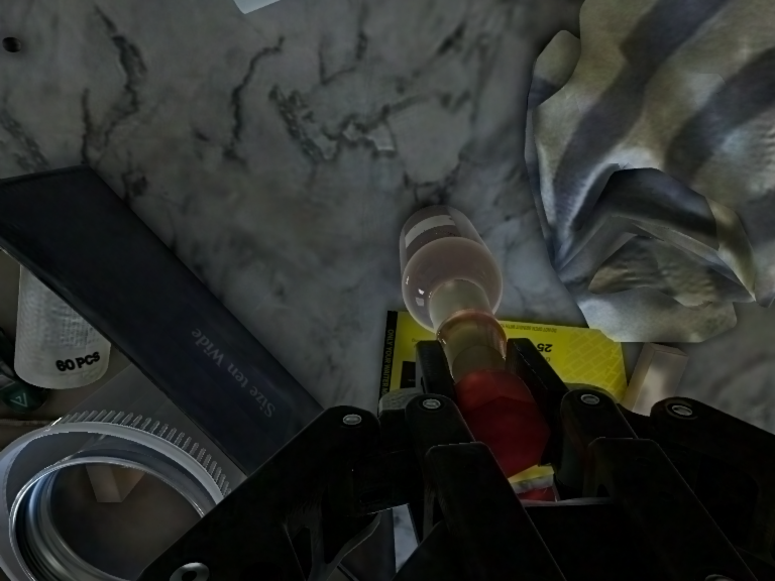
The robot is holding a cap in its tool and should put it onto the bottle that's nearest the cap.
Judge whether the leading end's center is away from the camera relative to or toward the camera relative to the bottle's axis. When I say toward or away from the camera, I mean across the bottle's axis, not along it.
Toward

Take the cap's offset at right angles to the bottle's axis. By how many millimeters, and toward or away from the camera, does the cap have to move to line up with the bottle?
7 mm away from the camera.
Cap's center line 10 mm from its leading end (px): (498, 428)

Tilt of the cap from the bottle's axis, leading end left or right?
Left
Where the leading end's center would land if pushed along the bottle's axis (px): (471, 352)
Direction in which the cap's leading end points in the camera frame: [-0.05, -0.32, 0.95]
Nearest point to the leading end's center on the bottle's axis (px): (497, 428)

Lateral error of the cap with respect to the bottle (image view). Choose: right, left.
Left

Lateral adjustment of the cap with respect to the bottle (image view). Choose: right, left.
Right
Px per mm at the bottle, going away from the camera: 2.7
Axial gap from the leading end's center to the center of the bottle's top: 34 mm
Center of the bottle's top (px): (478, 369)
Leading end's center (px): (488, 407)
